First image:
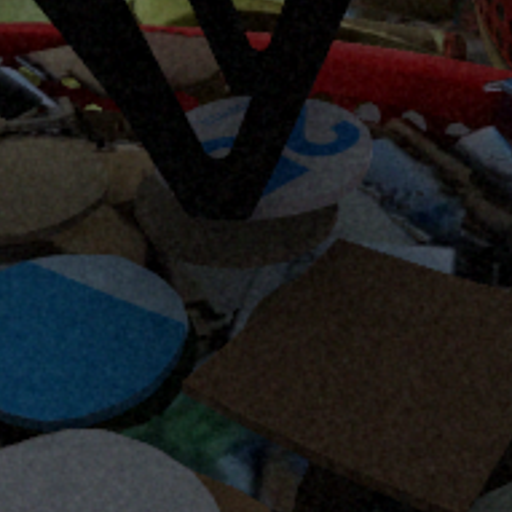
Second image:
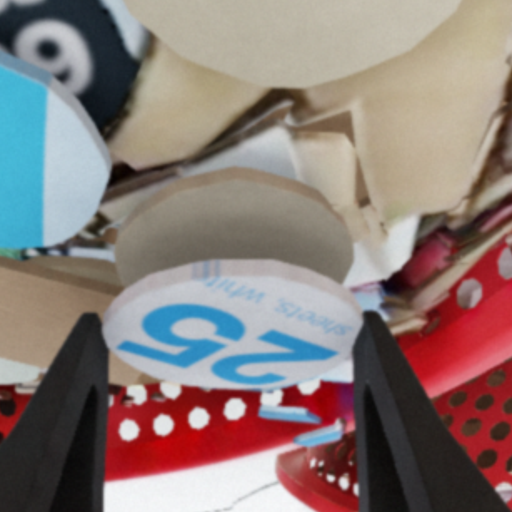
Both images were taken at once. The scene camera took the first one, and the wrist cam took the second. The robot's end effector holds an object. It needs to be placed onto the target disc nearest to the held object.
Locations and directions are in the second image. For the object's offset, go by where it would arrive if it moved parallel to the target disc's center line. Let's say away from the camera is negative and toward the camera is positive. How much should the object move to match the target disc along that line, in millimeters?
+6.7 mm
